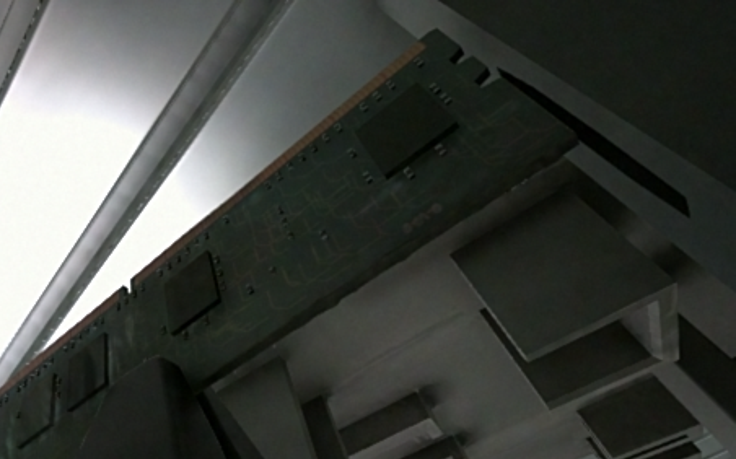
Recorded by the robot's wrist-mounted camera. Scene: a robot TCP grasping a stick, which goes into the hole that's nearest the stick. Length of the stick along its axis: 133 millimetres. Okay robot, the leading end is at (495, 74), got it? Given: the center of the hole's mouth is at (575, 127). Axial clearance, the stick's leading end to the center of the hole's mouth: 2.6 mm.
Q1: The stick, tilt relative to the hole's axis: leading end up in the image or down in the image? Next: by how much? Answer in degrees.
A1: Down, 1°

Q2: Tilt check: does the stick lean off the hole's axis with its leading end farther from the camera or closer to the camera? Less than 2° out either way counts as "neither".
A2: neither

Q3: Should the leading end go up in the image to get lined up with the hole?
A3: No

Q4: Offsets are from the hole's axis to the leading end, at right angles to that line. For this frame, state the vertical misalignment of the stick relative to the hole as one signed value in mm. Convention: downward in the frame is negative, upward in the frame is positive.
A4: +10.0 mm
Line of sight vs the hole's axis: 76°
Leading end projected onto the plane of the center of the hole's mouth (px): (517, 57)
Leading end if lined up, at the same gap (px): (552, 143)
